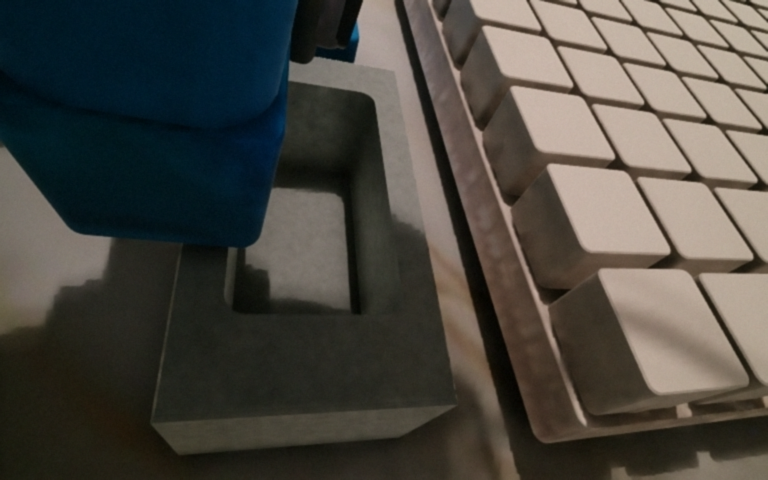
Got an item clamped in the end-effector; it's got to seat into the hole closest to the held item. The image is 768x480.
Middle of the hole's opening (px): (315, 178)
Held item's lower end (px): (189, 94)
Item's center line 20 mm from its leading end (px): (183, 18)
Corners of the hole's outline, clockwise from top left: (245, 73), (373, 94), (405, 314), (221, 313)
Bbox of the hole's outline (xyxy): [221, 73, 405, 314]
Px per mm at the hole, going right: 4.4
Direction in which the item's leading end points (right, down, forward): [-0.35, 0.32, 0.88]
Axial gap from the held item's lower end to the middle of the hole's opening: 9.5 mm
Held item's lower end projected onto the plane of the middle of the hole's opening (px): (193, 128)

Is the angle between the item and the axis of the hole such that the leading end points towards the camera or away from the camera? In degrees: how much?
Away, 14 degrees

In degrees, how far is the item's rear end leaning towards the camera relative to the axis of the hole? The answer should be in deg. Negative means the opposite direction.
14

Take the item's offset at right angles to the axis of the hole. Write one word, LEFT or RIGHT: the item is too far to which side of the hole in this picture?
LEFT

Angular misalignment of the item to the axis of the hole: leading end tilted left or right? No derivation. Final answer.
Left

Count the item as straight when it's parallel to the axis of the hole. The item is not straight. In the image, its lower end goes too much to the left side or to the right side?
left

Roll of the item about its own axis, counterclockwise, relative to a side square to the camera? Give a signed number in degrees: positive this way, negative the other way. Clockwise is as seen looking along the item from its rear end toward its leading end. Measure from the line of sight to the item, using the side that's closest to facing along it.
-10

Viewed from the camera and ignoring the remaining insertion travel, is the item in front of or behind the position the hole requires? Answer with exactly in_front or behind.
behind

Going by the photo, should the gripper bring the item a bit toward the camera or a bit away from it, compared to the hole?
A bit toward the camera, 11.8 mm.
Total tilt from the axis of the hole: 14 degrees
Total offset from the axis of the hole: 29.1 mm
